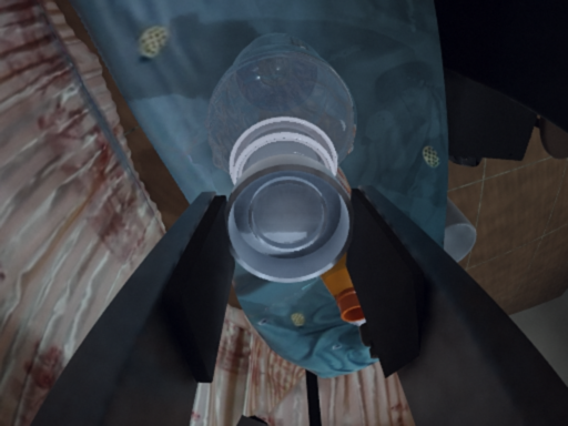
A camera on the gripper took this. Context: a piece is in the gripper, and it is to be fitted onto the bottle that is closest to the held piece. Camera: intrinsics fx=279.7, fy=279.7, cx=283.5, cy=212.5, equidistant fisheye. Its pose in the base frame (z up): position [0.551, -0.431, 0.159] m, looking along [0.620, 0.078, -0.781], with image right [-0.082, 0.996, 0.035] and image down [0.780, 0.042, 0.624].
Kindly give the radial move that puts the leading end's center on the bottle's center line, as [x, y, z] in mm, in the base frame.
[0.1, -0.3, 0.0]

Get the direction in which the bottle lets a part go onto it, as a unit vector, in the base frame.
[0.00, 0.00, -1.00]

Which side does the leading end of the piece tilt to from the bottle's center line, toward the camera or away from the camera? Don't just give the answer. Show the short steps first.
Leading end at (287, 210)
10 mm back along its center line: (288, 226)
If it were straight, that would be at (289, 233)
The difference has a component of 7.0 px toward the camera
At about 2.81 px/mm, that's 7.0 / 2.81 = 2.5 mm
Its back end leans asin(2.5 / 10) = 14° that way, so its leading end points away from the camera
Answer: Away

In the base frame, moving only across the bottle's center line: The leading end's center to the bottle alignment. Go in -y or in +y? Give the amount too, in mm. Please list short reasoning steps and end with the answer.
Move right ≈ -0.3 mm, along [-0.14, 0.99, 0.00]
Move away from the camera ≈ 0.1 mm, along [0.99, 0.14, 0.00]
y: -0.3 × 0.99 + 0.1 × 0.14 = -0.3 mm
Answer: -y, 0.3 mm

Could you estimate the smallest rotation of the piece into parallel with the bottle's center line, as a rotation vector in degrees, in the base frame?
[-2, 14, 0]

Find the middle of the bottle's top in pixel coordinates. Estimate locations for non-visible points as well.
(285, 191)

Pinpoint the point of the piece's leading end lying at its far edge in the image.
(290, 259)

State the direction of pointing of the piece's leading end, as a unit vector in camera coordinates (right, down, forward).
[-0.03, -0.41, 0.91]

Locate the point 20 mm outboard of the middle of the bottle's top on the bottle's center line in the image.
(288, 234)

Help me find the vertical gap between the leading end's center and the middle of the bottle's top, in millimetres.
10.0 mm

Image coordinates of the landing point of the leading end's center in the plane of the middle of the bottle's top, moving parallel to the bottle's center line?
(286, 191)
